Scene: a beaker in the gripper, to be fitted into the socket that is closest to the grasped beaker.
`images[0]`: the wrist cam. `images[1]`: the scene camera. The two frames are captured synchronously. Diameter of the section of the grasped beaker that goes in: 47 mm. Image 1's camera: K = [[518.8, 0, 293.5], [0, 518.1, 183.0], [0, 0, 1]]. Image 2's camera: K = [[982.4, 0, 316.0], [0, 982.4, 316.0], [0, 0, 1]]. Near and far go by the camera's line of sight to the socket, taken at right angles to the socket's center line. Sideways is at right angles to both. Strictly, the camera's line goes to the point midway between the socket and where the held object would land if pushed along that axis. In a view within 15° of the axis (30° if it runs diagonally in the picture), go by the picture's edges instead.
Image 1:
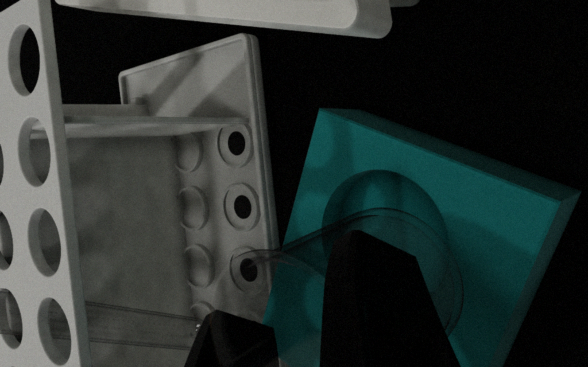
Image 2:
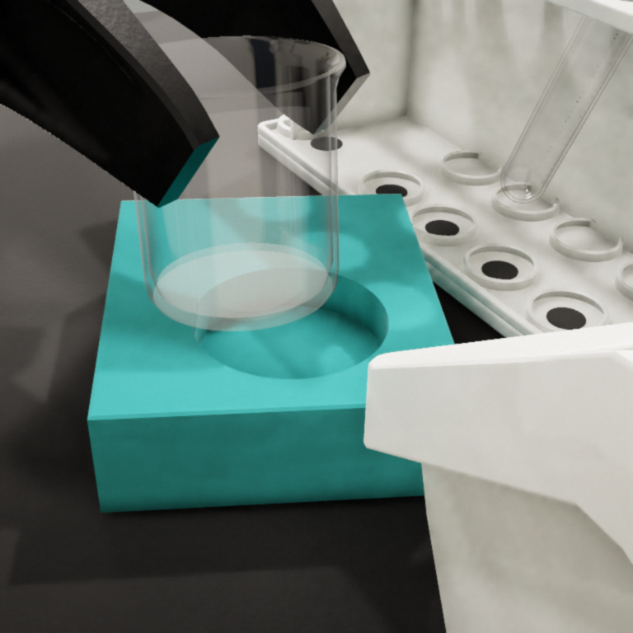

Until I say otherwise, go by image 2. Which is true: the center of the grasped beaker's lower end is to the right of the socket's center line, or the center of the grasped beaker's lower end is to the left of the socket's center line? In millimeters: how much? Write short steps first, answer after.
Leading end at (243, 287), socket at (289, 318)
Gap along the axis ≈ 5.5 mm
Pushed straight in, it lands at (243, 306)
Its miss has a component of 46.1 px to the left
Scale that way ≈ 4.08 px/mm
Offset = 46.1 / 4.08 = 11.3 mm
So: left, 11.3 mm

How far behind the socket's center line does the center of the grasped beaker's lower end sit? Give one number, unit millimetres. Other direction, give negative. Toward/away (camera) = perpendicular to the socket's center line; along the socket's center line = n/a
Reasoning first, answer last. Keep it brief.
Image 2: leading end at (243, 287), socket at (289, 318)
Image 1: leading end at (394, 276), socket at (379, 241)
Let g be the gap along the axis, d the offset away from image 2's camera, and s the offset to the right in image 2
s ≈ -11.3 mm
In image 2 it looks 7.5 mm out along the axis: 0.83 g + 0.56 d + 0.02 s = 7.5
In image 1 it looks 12.0 mm across the axis (down is positive): 0.7 d - 0.71 s = 12.0
Solving: g = 5.5 mm, d = 5.7 mm
So: 5.7

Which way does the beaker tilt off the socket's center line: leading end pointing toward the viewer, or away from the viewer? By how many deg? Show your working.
Leading end at (243, 287)
50 mm back along its center line: (229, 84)
If it were straight, that would be at (237, 92)
The difference has a component of 8.9 px away from the viewer
At about 1.7 px/mm, that's 8.9 / 1.7 = 5.2 mm
Its tail end leans asin(5.2 / 50) = 6° that way, so its leading end points toward the viewer
So: toward, 6°

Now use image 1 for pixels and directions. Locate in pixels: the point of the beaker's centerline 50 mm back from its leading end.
(295, 345)

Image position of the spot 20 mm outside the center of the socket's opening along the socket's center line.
(346, 253)

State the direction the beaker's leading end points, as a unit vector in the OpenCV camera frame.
[0.63, -0.20, 0.75]

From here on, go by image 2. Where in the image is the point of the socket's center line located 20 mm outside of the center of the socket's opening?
(290, 247)

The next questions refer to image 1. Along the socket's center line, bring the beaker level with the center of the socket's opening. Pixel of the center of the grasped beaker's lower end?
(402, 273)
